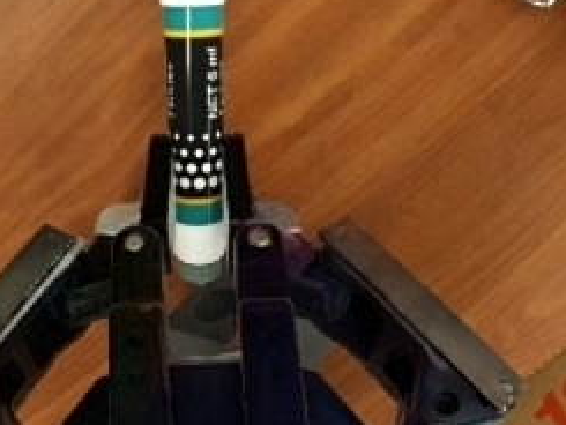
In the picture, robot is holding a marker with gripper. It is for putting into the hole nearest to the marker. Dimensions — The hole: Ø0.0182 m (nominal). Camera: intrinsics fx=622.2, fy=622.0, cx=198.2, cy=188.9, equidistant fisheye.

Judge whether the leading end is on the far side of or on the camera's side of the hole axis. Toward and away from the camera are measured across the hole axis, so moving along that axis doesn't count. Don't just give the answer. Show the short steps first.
Leading end at (200, 284), hole at (218, 304)
Gap along the axis ≈ 17.9 mm
Pushed straight in, it lands at (219, 325)
Its miss has a component of 19.8 px towards the camera
Scale that way ≈ 1.66 px/mm
Offset = 19.8 / 1.66 = 11.9 mm
So: camera's side
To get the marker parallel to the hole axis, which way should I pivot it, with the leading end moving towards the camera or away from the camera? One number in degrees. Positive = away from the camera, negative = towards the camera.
1
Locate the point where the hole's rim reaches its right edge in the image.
(241, 293)
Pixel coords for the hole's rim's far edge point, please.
(211, 292)
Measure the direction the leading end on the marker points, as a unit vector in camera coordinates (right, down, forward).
[0.03, 0.94, 0.35]
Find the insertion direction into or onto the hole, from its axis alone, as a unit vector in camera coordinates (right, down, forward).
[0.36, 0.84, 0.40]
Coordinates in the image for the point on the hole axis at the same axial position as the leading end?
(199, 264)
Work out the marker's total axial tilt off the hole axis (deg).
21°
